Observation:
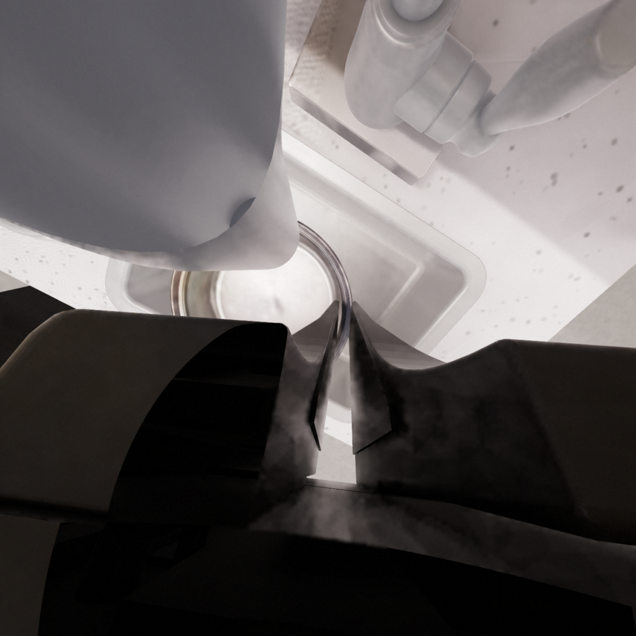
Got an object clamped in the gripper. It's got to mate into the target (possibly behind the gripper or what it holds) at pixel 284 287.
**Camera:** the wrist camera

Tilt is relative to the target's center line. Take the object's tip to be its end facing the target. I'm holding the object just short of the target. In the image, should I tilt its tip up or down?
Up
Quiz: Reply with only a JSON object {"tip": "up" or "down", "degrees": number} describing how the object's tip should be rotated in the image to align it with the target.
{"tip": "up", "degrees": 8.1}
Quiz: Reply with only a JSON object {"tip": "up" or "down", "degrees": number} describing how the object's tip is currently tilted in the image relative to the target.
{"tip": "down", "degrees": 8.1}
